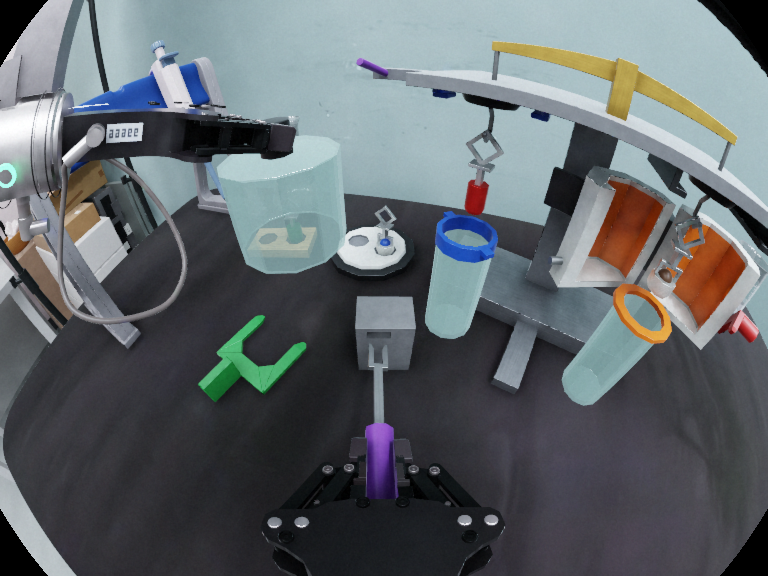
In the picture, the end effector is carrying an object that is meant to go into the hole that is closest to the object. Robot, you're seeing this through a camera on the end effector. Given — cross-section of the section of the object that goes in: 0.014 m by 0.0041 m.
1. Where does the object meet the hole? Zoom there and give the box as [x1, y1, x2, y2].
[320, 310, 430, 420]
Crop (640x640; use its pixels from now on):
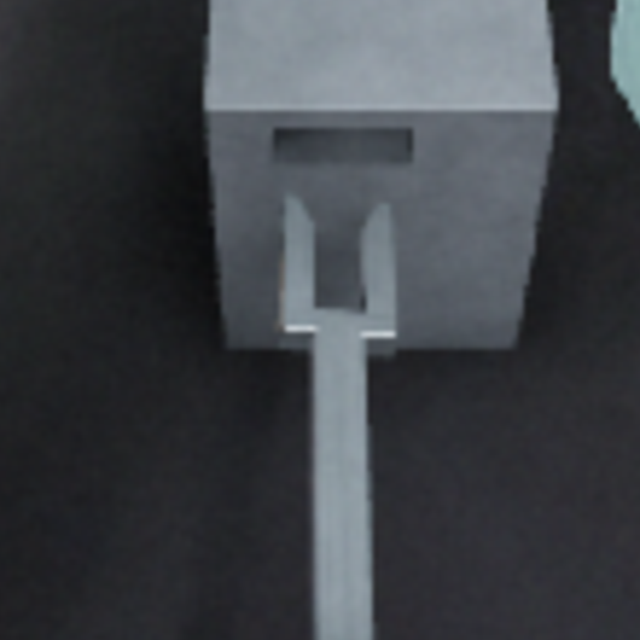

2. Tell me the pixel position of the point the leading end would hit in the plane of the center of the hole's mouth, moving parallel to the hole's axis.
(335, 166)

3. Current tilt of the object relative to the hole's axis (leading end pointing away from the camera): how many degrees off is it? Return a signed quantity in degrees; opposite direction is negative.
8

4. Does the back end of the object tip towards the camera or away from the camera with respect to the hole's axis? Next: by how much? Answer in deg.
Towards, 8 degrees

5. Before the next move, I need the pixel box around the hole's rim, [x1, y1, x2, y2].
[271, 127, 413, 165]

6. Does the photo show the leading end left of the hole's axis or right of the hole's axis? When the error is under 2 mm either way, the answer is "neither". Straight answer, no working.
neither

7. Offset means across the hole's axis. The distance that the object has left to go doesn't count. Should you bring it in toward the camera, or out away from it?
In toward the camera

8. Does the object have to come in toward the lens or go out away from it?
in

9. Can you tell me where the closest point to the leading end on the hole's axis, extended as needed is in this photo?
(342, 189)

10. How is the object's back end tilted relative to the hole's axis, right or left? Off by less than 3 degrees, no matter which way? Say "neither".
neither

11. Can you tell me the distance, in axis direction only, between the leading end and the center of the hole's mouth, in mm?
6.7 mm

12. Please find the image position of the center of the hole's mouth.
(342, 146)

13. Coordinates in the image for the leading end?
(335, 208)

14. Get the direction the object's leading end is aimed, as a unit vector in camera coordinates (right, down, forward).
[-0.02, -0.59, 0.81]

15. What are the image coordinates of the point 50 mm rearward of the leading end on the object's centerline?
(340, 539)

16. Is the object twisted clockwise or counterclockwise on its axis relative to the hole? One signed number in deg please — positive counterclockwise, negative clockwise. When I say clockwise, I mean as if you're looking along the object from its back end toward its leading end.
-8
